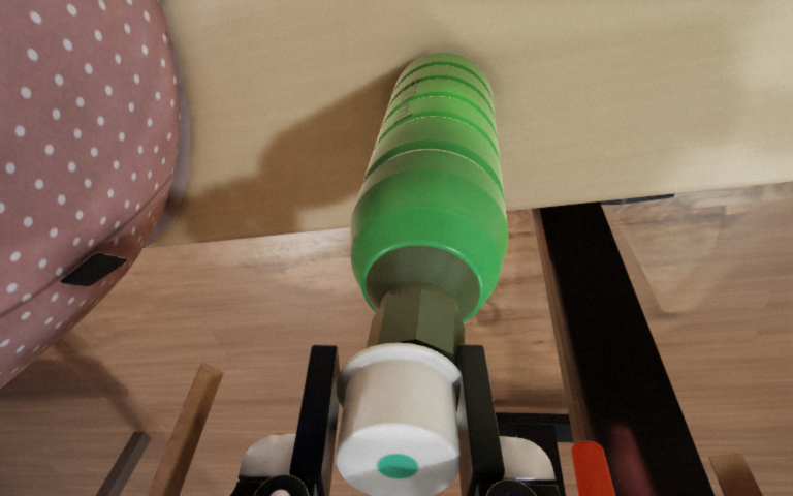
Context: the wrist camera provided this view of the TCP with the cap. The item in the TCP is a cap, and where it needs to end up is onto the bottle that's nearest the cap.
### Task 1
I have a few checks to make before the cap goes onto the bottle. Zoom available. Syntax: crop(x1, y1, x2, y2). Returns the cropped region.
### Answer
crop(290, 286, 500, 496)
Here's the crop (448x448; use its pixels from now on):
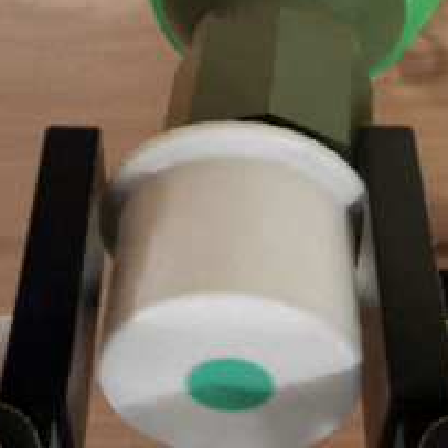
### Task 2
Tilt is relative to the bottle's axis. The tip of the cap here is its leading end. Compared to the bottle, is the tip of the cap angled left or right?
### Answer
Left.
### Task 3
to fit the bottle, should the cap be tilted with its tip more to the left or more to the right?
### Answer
right
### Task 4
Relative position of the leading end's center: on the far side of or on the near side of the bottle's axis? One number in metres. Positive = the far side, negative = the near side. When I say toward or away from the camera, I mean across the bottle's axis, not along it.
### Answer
+0.0006
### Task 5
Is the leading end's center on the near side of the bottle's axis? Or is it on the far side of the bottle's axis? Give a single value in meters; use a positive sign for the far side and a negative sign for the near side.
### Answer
+0.0006
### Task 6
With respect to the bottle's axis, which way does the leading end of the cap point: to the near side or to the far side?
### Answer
Far side
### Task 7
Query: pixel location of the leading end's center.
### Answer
[236, 219]
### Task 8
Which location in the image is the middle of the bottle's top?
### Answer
[263, 184]
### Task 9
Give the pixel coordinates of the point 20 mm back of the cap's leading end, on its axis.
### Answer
[229, 357]
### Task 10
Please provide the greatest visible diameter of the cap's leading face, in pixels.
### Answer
275 px
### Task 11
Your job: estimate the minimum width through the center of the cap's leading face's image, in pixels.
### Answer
189 px
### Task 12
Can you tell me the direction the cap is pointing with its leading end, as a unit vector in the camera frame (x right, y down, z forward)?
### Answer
[0.05, -0.54, 0.84]
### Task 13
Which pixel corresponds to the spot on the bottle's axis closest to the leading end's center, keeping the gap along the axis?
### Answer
[259, 219]
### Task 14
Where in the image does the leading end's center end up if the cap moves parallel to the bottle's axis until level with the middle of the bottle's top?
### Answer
[241, 184]
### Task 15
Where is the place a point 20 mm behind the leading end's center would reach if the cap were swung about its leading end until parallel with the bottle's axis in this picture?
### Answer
[216, 366]
